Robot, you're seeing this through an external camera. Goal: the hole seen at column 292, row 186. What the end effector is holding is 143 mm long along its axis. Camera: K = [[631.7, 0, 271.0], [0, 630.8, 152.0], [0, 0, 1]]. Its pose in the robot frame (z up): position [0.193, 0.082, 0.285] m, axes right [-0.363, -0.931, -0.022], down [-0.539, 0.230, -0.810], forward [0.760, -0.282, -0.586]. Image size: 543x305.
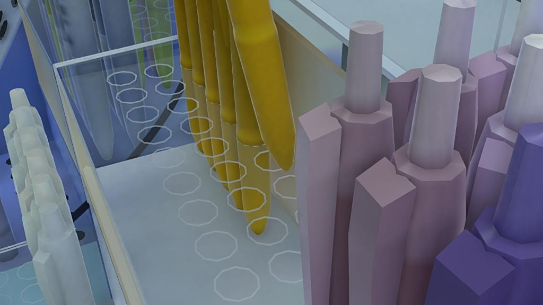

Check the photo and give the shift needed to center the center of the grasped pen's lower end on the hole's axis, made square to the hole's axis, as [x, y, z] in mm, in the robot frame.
[-6.3, 0.6, 0.0]
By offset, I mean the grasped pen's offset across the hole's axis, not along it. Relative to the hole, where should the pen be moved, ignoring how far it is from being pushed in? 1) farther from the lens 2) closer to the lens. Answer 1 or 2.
2
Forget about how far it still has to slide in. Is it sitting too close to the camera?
No
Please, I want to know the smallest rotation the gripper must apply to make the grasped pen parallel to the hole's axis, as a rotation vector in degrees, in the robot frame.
[10, -4, 0]
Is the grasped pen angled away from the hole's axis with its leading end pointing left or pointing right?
Right
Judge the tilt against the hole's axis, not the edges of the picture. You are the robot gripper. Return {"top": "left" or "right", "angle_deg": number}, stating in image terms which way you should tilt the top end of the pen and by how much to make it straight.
{"top": "right", "angle_deg": 10}
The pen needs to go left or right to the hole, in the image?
Right
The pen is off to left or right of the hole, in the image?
Left
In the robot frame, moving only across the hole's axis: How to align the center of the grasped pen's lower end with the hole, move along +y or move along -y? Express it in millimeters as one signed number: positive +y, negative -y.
+0.6
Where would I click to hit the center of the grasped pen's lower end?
(286, 169)
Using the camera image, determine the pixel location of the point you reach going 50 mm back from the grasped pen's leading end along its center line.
(254, 35)
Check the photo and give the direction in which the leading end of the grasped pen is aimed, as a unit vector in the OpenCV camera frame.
[0.20, 0.79, 0.57]
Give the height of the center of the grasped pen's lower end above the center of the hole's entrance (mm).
2.7 mm
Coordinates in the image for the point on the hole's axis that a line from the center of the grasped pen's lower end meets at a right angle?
(292, 180)
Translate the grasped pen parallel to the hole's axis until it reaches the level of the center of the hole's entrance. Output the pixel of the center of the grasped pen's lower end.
(286, 175)
